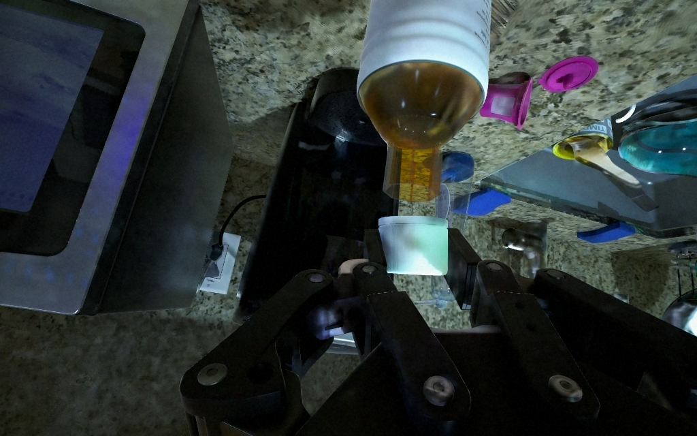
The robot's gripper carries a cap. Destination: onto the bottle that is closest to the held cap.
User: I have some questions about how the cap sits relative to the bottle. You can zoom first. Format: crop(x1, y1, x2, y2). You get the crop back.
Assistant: crop(340, 160, 490, 310)
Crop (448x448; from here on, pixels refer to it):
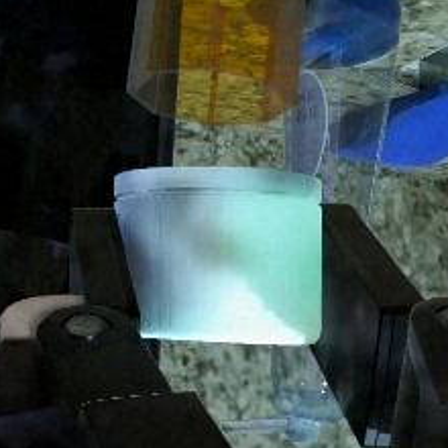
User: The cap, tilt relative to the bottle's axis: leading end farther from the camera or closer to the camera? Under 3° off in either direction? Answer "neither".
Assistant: Closer
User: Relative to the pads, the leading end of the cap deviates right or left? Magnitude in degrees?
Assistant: 2.7° right
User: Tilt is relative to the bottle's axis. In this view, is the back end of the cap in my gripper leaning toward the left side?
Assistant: No
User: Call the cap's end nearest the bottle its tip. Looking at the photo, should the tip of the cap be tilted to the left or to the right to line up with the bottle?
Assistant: To the right.
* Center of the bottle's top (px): (209, 98)
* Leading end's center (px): (215, 179)
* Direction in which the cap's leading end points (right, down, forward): [0.05, -0.99, 0.14]
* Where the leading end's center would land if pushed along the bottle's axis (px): (224, 99)
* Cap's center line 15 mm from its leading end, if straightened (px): (206, 273)
